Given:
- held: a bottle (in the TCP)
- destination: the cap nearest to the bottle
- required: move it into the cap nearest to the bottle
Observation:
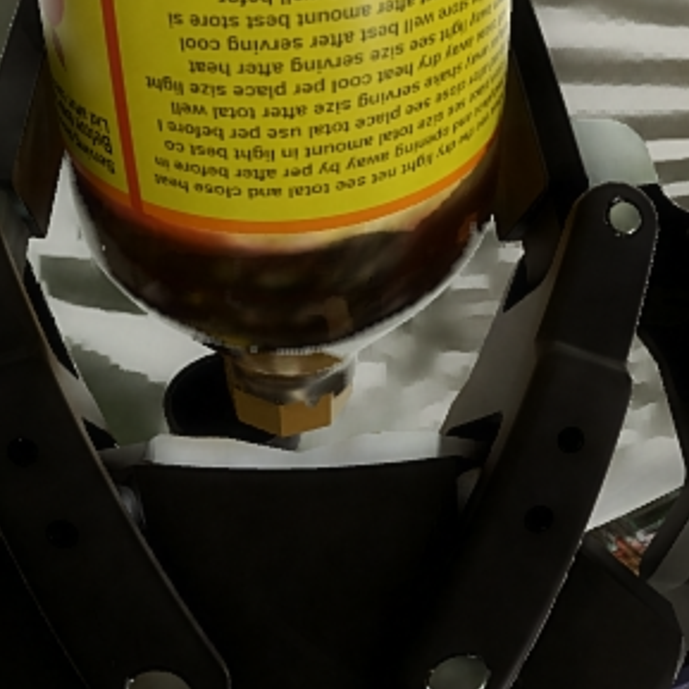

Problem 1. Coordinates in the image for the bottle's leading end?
(289, 391)
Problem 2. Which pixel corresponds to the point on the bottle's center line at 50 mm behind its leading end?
(279, 219)
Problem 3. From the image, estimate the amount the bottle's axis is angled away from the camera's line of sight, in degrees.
38 degrees
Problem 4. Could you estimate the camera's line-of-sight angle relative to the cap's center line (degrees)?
37 degrees
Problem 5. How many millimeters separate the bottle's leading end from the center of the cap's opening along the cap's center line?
7 mm
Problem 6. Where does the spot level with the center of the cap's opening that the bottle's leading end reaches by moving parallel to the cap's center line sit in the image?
(291, 408)
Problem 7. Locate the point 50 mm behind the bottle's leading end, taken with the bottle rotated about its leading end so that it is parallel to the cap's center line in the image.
(275, 222)
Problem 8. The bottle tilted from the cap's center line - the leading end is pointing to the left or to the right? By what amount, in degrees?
left, 1 degree
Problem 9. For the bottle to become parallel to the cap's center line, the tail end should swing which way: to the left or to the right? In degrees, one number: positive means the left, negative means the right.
1
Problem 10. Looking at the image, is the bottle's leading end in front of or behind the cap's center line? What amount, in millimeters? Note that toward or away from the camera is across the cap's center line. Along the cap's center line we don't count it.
in front, 5 mm
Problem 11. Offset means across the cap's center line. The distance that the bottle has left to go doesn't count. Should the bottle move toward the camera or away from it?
away
